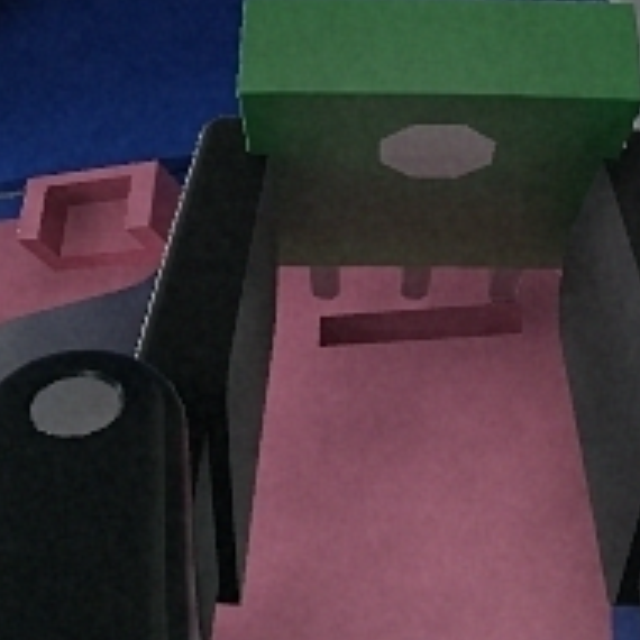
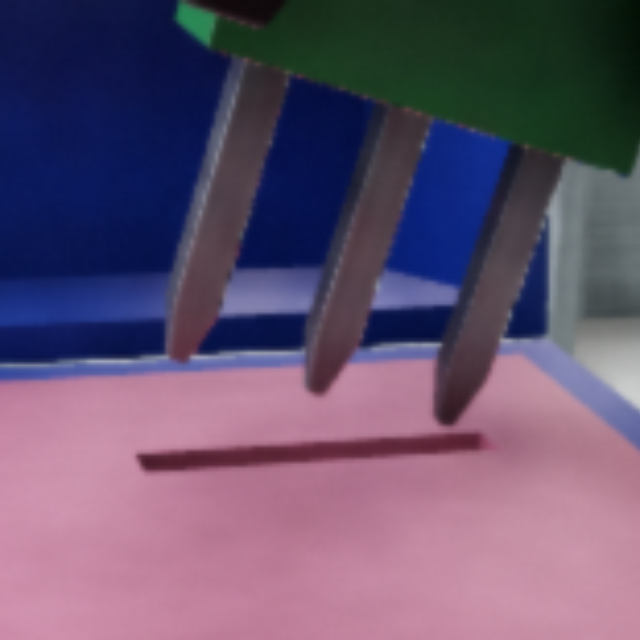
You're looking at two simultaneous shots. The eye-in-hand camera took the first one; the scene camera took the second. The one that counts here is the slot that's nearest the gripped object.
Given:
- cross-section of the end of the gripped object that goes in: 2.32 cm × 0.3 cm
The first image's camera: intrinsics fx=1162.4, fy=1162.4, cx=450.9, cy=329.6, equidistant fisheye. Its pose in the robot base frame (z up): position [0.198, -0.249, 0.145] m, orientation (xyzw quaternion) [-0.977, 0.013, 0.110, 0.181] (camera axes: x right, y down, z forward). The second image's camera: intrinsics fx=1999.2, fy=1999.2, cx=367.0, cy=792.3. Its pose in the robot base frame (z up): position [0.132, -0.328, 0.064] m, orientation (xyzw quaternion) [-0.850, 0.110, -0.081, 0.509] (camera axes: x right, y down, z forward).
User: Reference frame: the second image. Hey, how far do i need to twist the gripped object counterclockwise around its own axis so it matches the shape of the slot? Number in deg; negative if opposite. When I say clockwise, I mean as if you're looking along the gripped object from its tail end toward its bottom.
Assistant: -1.9
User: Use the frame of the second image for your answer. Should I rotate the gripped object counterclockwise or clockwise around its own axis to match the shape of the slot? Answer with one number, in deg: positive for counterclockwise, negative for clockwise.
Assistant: -1.9
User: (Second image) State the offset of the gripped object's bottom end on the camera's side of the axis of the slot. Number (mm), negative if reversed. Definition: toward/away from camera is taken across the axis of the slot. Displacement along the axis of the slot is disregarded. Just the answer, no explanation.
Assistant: -2.2
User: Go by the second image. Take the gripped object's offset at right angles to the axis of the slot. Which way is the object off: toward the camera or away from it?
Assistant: Away from the camera, 2.2 mm.
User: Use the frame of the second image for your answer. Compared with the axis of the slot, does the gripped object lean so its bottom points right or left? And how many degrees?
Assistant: left, 16.8 degrees
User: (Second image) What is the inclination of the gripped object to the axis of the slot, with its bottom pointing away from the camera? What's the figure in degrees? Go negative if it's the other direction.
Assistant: -2.3
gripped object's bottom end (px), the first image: (412, 296)
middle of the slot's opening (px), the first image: (418, 324)
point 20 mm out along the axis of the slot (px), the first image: (371, 255)
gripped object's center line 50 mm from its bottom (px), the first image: (439, 70)
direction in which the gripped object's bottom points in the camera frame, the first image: [-0.07, 0.32, 0.94]
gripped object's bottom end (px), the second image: (313, 392)
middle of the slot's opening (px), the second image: (319, 451)
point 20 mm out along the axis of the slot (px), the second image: (323, 150)
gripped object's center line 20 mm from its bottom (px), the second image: (406, 102)
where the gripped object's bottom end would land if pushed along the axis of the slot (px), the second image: (312, 441)
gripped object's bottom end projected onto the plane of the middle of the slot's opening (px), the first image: (420, 307)
